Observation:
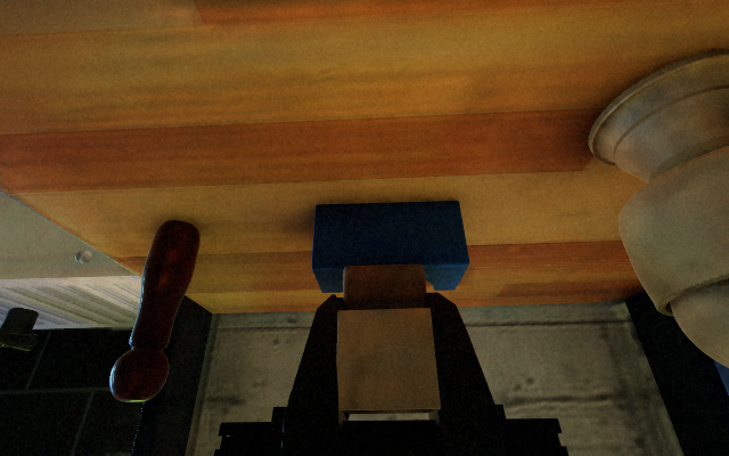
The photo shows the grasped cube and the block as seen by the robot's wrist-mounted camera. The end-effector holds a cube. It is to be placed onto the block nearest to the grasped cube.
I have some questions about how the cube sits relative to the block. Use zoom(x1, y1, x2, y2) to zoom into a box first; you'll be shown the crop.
zoom(280, 230, 500, 450)
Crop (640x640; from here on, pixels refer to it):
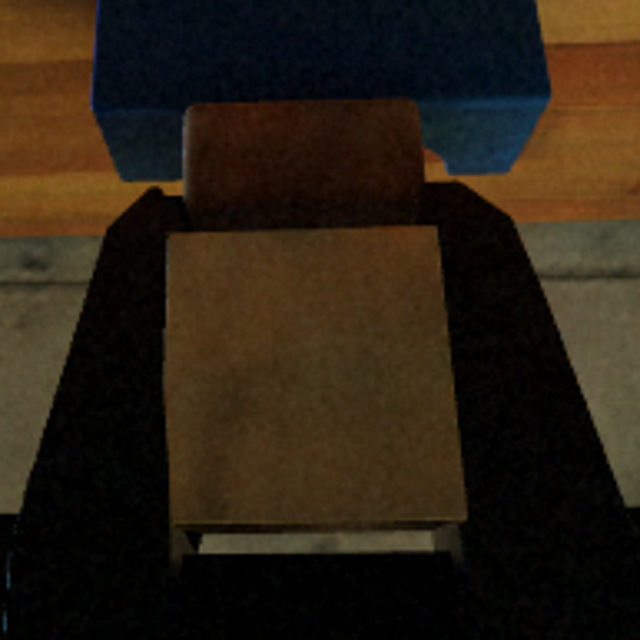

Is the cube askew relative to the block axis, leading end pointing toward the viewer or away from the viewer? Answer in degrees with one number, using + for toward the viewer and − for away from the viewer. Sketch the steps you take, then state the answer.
If it were straight, the cube would be seen about 75° from end-on
It's seen about 75° from end-on
Its tail end leans 75 - 75 = 0°
=> 0

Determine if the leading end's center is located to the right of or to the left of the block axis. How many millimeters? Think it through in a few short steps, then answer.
Leading end at (303, 263), block at (304, 241)
Gap along the axis ≈ 5.5 mm
Pushed straight on, it lands at (301, 219)
Its miss has a component of 2.0 px to the left
Scale that way ≈ 7.79 px/mm
Offset = 2.0 / 7.79 = 0.3 mm
=> 0.3 mm left

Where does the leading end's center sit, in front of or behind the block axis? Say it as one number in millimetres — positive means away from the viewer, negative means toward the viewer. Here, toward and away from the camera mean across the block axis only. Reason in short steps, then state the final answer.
Leading end at (303, 263), block at (304, 241)
Gap along the axis ≈ 5.5 mm
Pushed straight on, it lands at (301, 219)
Its miss has a component of 22.2 px toward the viewer
Scale that way ≈ 2.27 px/mm
Offset = 22.2 / 2.27 = 9.8 mm
=> -9.8

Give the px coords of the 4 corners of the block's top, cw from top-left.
(180, 210), (432, 202), (408, 266), (199, 272)

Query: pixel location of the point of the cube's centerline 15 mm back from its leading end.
(308, 394)

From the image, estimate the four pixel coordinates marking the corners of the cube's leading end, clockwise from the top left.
(167, 232), (437, 224), (416, 288), (195, 294)

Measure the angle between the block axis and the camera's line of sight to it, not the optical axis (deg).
74

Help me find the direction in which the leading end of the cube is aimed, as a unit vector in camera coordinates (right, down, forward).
[-0.01, -0.87, 0.49]

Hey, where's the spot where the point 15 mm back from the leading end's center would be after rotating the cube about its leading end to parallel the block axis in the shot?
(309, 394)
